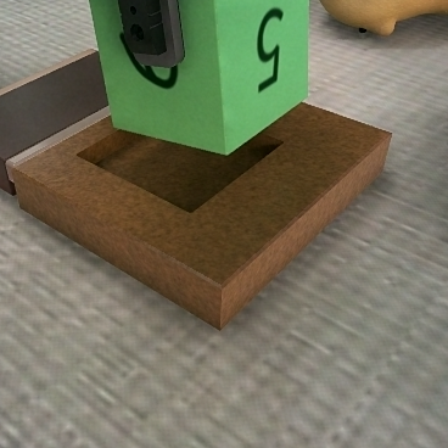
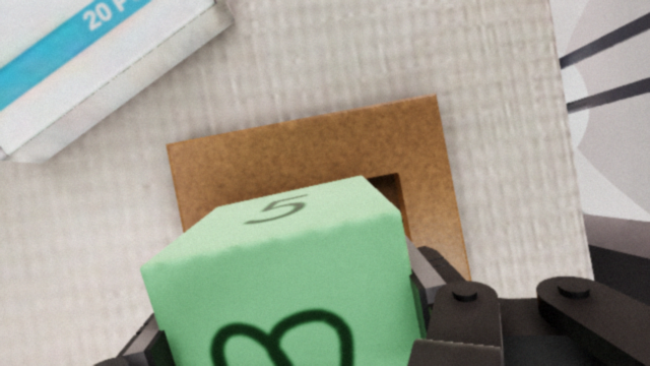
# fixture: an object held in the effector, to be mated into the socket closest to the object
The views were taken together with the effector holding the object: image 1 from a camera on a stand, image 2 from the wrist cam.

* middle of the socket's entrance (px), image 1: [180, 148]
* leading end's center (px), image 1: [210, 113]
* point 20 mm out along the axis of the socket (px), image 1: [180, 109]
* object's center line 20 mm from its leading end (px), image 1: [207, 71]
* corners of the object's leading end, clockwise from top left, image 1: [112, 128], [198, 79], [308, 97], [227, 156]
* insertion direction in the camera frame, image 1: [0.02, 0.75, 0.66]
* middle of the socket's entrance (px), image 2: [342, 254]
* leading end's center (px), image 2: [305, 259]
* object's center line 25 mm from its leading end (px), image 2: [304, 284]
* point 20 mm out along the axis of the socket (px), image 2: [346, 264]
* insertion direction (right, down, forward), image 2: [-0.02, 0.00, 1.00]
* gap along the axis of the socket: 12.2 mm
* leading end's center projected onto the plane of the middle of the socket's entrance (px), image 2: [306, 253]
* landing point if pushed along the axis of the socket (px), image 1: [210, 135]
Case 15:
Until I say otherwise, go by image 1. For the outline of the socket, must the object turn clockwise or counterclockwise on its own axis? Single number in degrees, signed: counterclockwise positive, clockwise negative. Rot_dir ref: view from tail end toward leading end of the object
-2
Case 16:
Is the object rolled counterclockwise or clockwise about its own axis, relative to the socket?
counterclockwise
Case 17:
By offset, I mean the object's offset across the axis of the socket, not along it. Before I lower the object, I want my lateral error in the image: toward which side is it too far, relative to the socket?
The right.
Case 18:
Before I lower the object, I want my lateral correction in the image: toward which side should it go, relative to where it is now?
The left.
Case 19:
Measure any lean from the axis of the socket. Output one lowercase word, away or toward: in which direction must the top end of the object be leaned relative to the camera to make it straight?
toward
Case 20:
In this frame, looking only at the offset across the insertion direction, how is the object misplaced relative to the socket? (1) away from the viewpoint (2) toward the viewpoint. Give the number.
1
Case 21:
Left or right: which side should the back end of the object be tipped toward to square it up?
Right
